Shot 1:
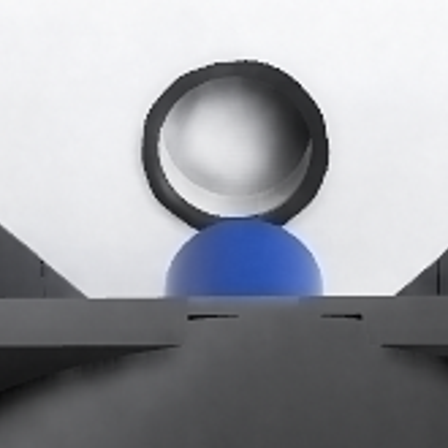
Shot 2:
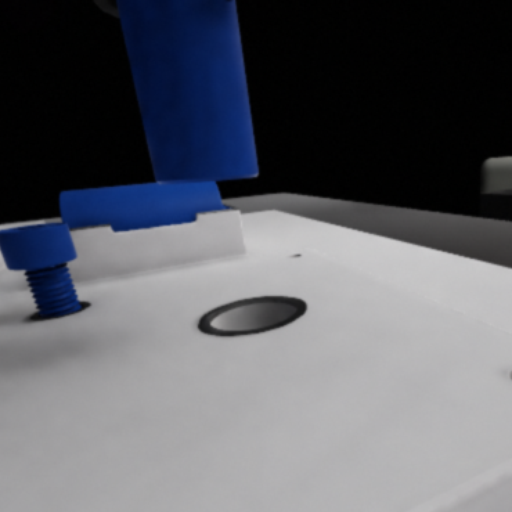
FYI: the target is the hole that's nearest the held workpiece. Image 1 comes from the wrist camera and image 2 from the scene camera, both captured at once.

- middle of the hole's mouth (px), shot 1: x=234, y=149
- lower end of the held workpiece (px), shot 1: x=243, y=291
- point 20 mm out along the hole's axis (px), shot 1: x=229, y=219
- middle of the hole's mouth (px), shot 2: x=254, y=313
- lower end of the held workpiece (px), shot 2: x=209, y=180
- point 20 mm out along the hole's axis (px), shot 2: x=236, y=211
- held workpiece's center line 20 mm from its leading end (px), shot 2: x=185, y=40
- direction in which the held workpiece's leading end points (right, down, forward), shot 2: [0.07, 0.94, 0.33]
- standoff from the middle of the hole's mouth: 25.9 mm
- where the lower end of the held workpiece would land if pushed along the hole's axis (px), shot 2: x=237, y=324
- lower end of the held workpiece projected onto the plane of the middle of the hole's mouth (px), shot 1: x=248, y=194
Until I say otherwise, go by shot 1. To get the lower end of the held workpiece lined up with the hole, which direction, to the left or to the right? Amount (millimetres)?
left, 1.9 mm
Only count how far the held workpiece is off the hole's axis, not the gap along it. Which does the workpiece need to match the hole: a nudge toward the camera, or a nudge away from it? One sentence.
It needs a nudge toward the camera.
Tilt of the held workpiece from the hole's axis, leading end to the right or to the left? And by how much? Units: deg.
left, 1°
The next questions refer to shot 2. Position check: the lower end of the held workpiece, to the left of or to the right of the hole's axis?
left
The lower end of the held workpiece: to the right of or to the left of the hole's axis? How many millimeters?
left, 3.5 mm
